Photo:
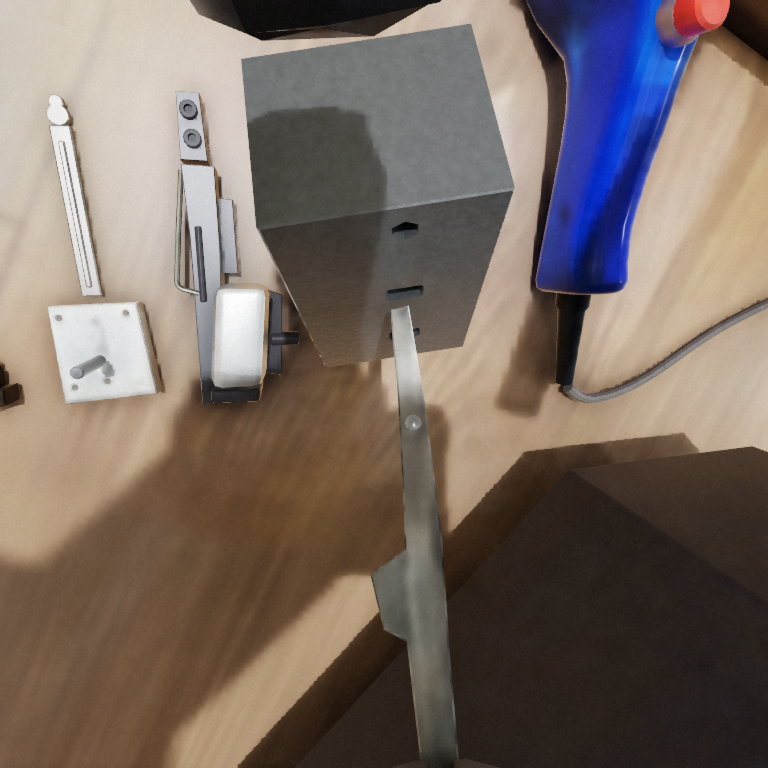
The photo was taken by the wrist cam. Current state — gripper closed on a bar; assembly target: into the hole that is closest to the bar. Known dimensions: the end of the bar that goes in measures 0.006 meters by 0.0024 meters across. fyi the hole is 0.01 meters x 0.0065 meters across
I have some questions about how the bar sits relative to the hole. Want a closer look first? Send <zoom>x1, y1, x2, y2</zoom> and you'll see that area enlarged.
<zoom>310, 250, 480, 420</zoom>
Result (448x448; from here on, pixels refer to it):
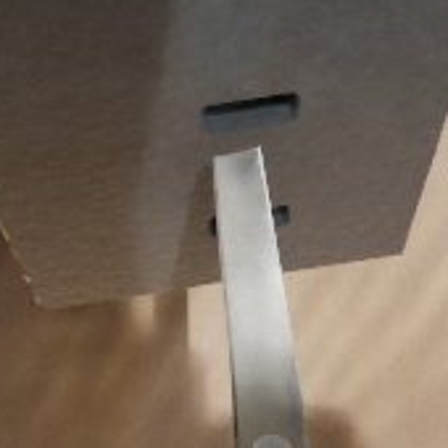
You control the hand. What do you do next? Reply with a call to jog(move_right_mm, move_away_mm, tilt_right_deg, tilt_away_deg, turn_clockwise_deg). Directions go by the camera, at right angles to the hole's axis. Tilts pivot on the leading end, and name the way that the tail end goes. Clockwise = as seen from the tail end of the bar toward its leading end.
jog(2.0, -0.2, 4, 8, 2)
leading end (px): (236, 153)
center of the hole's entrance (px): (249, 114)
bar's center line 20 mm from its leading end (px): (254, 334)
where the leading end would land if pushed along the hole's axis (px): (230, 118)
